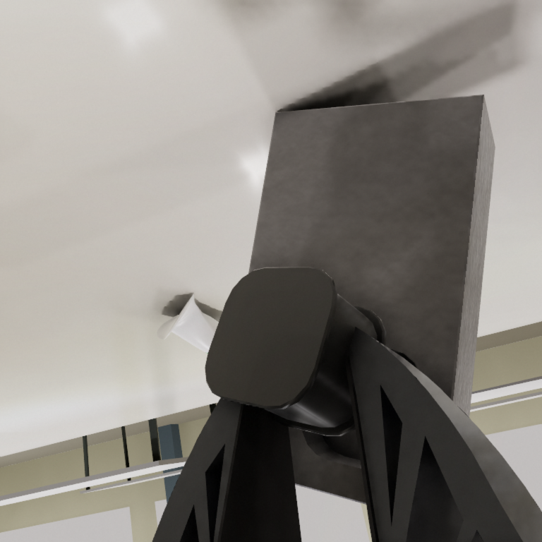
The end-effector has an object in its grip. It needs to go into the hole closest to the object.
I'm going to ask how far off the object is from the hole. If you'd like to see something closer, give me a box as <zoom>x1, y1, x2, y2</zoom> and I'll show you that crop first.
<zoom>170, 240, 470, 540</zoom>
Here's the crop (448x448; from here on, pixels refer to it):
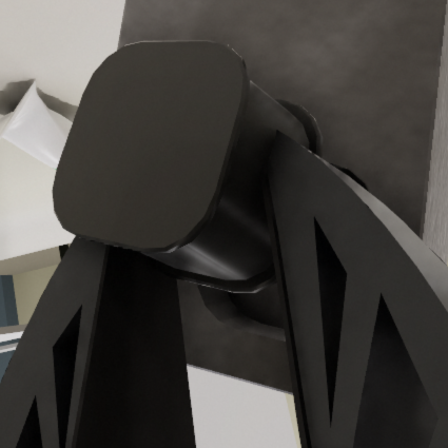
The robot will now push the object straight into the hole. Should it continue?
No. Swing the object's rear end 14° toward the bottom of the picture and 13° nearer to the camera, pivoting on its leading end. Shift the object 7.6 mm toward the bottom of the picture and 1.4 mm further from the camera. Then guide it straight in.
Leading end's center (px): (232, 191)
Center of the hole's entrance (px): (282, 246)
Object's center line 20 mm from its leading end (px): (147, 139)
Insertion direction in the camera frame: [0.45, 0.22, 0.87]
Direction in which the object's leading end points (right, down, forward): [0.60, 0.44, 0.67]
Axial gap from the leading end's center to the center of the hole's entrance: 28.4 mm
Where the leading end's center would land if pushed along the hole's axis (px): (292, 201)
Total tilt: 19°
